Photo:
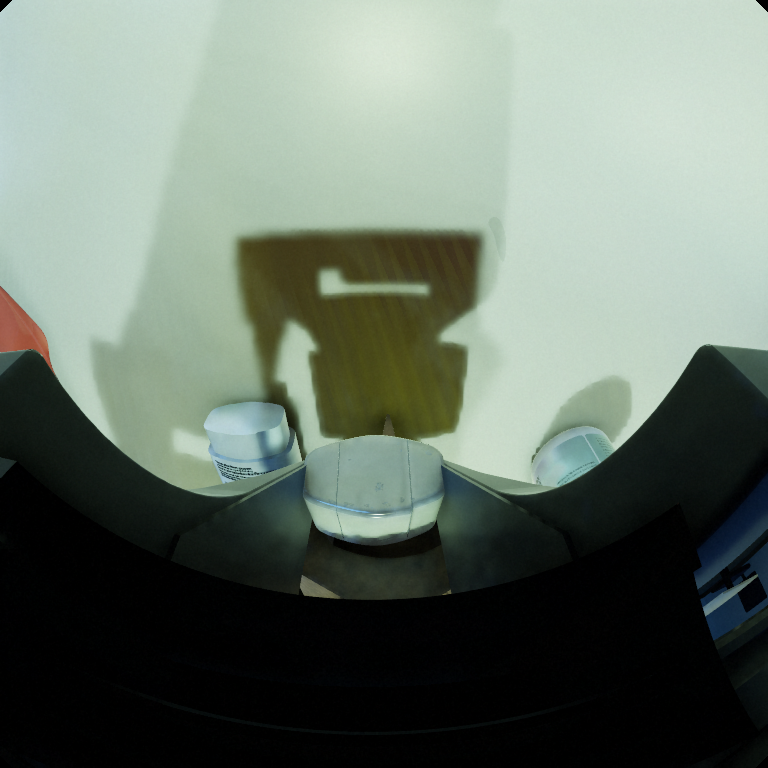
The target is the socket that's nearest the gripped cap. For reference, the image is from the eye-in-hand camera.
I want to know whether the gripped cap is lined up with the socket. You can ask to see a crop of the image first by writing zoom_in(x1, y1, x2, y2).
zoom_in(230, 330, 500, 600)
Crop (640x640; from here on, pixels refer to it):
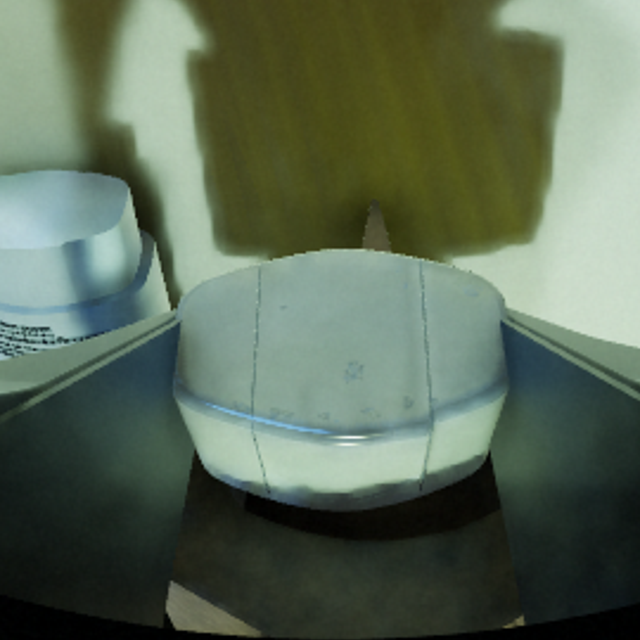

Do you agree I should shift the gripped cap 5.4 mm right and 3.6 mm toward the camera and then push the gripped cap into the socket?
No. Tilt the gripped cap's tail end 13 degrees away from the camera, pivoting on its leading end. Then make that move, and push it straight in.

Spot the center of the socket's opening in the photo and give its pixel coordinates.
[379, 454]

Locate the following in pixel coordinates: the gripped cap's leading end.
[343, 419]

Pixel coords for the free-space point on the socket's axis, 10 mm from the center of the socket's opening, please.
[378, 417]

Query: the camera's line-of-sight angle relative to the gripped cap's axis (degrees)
24 degrees

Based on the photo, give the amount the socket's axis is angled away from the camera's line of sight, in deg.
35 degrees

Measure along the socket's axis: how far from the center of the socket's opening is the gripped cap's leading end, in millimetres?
5.0 mm

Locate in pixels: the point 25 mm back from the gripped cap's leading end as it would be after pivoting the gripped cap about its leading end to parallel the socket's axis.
[336, 308]

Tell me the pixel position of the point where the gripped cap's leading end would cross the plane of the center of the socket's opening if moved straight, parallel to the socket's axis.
[344, 438]
